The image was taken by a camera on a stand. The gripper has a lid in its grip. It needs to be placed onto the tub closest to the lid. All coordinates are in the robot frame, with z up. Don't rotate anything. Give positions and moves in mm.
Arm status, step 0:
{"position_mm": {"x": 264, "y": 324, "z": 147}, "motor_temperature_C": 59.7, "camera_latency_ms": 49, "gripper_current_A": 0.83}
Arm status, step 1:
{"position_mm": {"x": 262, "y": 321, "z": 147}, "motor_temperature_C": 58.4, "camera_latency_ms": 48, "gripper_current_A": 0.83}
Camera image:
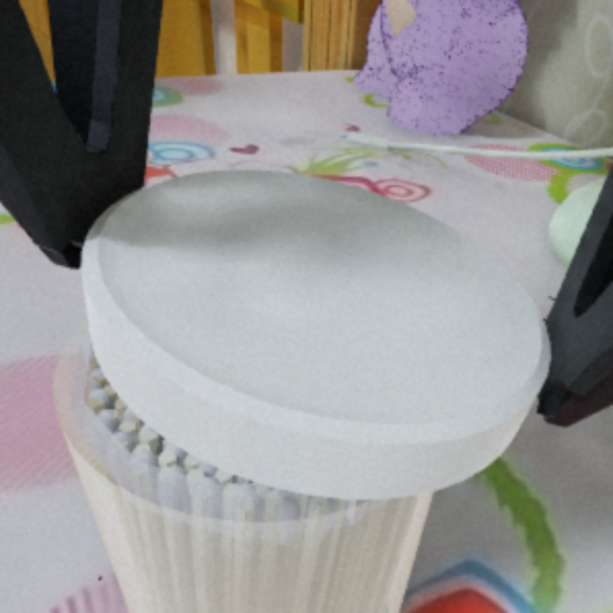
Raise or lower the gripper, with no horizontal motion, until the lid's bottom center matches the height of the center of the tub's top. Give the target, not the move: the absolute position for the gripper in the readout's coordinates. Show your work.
Now at {"x": 262, "y": 321, "z": 147}
Move by {"x": 0, "y": 0, "z": -7}
x: 262 + 0 = 262
y: 321 + 0 = 321
z: 147 - 7 = 140
Answer: {"x": 262, "y": 321, "z": 140}
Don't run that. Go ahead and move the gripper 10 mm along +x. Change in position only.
{"x": 10, "y": 0, "z": 0}
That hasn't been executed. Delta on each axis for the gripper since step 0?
{"x": -2, "y": -3, "z": 0}
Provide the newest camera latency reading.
48 ms
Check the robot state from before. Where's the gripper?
{"x": 262, "y": 321, "z": 147}
